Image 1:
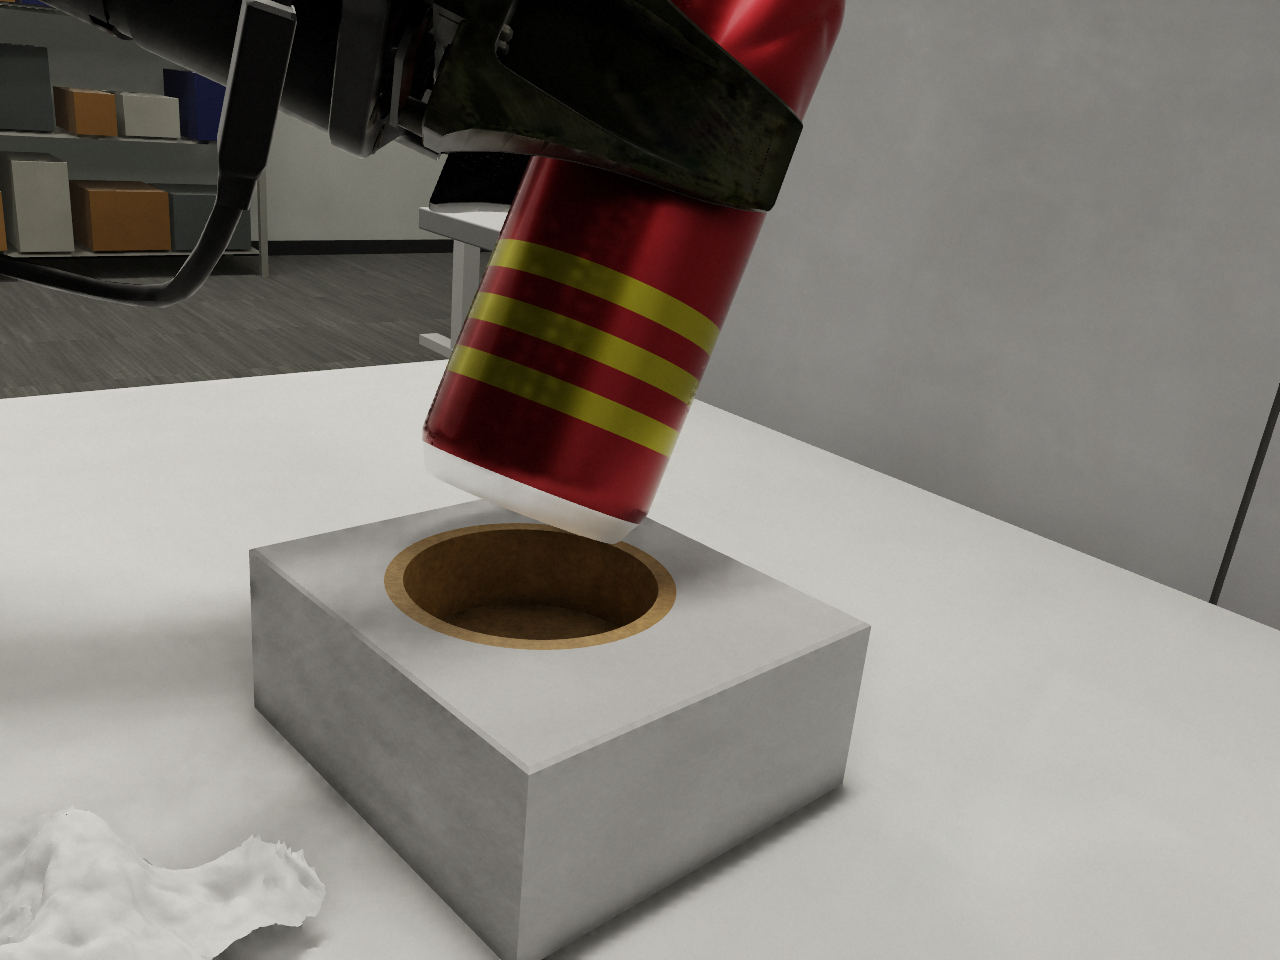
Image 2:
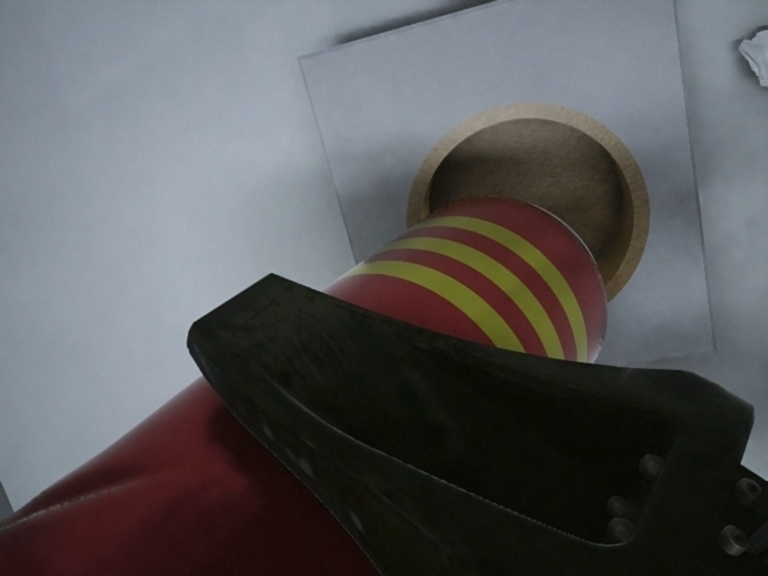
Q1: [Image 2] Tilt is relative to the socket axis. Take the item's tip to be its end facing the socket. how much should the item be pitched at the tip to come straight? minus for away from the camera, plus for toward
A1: -7°
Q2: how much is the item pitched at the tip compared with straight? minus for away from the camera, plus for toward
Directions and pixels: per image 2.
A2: +7°
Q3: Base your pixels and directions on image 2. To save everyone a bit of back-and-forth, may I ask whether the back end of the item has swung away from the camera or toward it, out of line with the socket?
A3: Away
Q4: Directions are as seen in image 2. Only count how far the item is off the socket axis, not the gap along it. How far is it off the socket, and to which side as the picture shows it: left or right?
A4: 3 mm to the left
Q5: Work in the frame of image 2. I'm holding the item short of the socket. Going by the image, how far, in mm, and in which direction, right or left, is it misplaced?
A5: 3 mm, left
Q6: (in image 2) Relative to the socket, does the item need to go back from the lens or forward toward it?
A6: Forward toward the lens, 13 mm.
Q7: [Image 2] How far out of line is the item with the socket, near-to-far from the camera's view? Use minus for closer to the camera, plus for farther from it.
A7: +13 mm
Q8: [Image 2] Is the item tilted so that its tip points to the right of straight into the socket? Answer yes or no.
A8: yes
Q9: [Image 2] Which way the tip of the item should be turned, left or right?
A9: It should be turned to the left.
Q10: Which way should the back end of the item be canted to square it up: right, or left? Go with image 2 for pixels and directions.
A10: It should be canted right.
